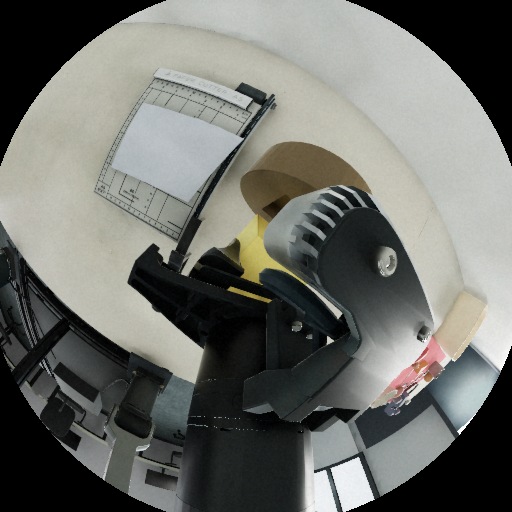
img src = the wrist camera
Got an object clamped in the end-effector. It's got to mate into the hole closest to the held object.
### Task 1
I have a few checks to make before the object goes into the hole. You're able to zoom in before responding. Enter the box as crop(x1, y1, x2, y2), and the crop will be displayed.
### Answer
crop(190, 140, 350, 300)
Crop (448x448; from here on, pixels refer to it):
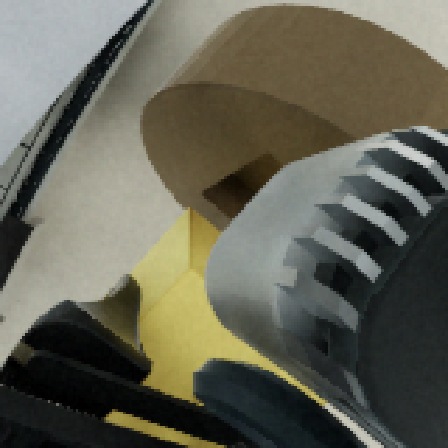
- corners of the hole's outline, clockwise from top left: x=199, y=193, x=267, y=151, x=411, y=290, x=314, y=292

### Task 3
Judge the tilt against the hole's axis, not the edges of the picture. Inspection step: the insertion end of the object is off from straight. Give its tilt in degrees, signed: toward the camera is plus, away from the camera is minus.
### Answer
29°

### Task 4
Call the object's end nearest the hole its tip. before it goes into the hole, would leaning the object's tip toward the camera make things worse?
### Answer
yes
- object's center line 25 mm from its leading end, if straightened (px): x=216, y=352
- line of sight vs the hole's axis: 67°
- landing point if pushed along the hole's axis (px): x=296, y=236
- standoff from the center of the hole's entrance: 22.6 mm

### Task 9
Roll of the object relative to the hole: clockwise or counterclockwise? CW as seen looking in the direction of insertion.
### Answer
clockwise

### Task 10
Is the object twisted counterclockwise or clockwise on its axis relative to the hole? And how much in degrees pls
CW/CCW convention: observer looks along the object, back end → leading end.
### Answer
3° clockwise

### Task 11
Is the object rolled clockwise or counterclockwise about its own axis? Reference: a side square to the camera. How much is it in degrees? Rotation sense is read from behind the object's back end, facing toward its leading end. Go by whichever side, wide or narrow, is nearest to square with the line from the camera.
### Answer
22° clockwise

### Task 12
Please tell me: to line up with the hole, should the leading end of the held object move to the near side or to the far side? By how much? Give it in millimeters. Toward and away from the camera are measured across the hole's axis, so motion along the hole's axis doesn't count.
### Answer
Unclear from this view: somewhere between 8.0 mm to the near side and 3.0 mm to the far side. I'd look again from closer, or from another side.
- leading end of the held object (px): x=260, y=289
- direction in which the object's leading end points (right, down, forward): [0.65, -0.67, -0.37]
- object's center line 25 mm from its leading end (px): x=209, y=339

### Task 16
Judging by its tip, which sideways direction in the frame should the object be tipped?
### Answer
Left

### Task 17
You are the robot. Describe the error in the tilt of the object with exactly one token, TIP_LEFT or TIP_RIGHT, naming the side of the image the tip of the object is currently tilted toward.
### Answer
TIP_RIGHT
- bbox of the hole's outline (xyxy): [199, 151, 411, 292]
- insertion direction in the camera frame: [0.58, -0.81, 0.13]
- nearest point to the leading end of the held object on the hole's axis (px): x=260, y=288
